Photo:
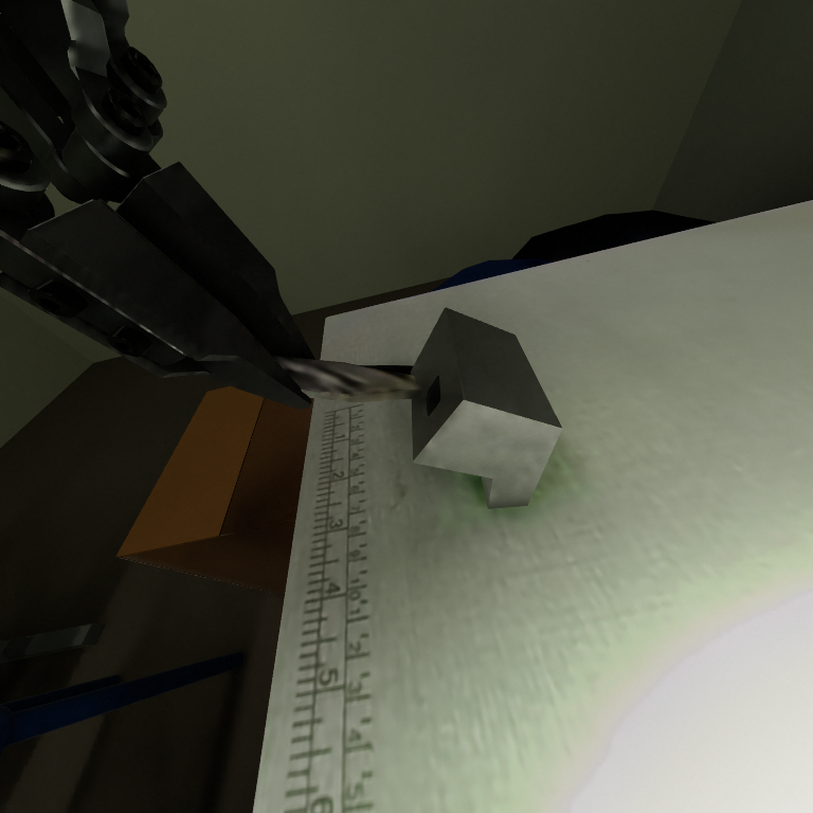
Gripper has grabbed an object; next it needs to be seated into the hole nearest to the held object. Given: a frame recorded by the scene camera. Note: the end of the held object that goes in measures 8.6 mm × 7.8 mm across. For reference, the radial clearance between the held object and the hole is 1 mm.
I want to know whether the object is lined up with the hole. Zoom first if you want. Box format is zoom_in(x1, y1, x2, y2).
zoom_in(340, 290, 480, 430)
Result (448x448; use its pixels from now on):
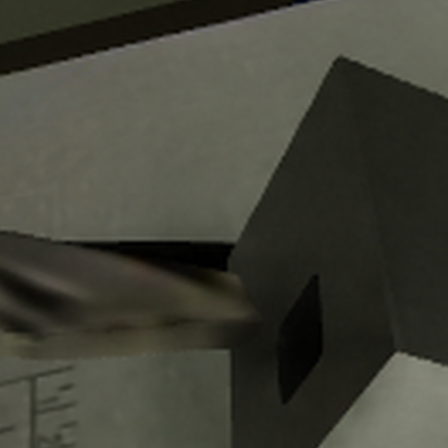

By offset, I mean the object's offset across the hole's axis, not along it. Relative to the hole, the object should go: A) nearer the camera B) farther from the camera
A

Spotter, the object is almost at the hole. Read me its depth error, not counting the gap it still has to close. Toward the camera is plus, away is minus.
-10 mm

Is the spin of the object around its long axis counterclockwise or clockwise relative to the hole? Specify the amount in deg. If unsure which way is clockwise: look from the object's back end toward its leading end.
17° clockwise

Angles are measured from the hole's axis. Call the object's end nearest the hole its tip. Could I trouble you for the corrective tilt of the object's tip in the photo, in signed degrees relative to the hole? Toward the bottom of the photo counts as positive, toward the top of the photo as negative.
+8°

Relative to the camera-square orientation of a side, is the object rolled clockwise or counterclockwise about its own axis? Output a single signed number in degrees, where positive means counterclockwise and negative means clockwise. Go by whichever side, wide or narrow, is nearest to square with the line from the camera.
+29

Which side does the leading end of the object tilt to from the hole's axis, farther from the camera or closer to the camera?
closer

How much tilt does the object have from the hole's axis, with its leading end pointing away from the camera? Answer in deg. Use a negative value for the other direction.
-11

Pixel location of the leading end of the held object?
(260, 325)

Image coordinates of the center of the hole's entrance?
(299, 340)

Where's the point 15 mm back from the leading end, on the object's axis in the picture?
(120, 306)

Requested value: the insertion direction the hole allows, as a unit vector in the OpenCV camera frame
[0.93, 0.24, 0.28]

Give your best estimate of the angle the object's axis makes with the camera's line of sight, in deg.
83

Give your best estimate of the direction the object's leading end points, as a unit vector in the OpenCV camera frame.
[0.99, 0.13, 0.08]

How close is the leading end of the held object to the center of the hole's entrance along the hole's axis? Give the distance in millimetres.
1 mm

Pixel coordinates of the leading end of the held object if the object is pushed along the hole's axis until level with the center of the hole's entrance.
(268, 327)
